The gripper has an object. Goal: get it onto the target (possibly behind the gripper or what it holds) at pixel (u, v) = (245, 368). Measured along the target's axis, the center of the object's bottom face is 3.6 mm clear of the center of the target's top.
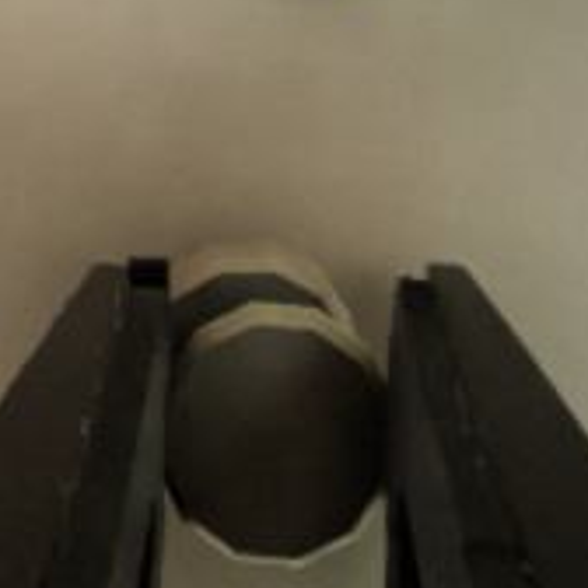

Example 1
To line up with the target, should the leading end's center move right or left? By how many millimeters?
Left, 1.2 mm
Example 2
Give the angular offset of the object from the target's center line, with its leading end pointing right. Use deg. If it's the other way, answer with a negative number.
+3
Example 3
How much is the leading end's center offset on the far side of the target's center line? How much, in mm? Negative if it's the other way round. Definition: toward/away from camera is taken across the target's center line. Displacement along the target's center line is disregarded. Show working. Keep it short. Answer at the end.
Leading end at [275, 420], target at [245, 368]
Gap along the axis ≈ 3.6 mm
Pushed straight on, it lands at [269, 392]
Its miss has a component of 28.2 px away from the camera
Scale that way ≈ 13.23 px/mm
Offset = 28.2 / 13.23 = 2.1 mm
Answer: +2.1
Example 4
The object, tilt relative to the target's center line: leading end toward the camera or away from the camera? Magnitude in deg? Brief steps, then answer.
Leading end at [275, 420]
10 mm back along its center line: [277, 468]
If it were straight, that would be at [295, 509]
The difference has a component of 40.6 px toward the camera
At about 15.1 px/mm, that's 40.6 / 15.1 = 2.7 mm
Its rear end leans asin(2.7 / 10) = 16° that way, so its leading end points away from the camera
Answer: Away, 16°
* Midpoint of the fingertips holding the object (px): [278, 338]
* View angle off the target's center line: 29°
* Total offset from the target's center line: 2.5 mm
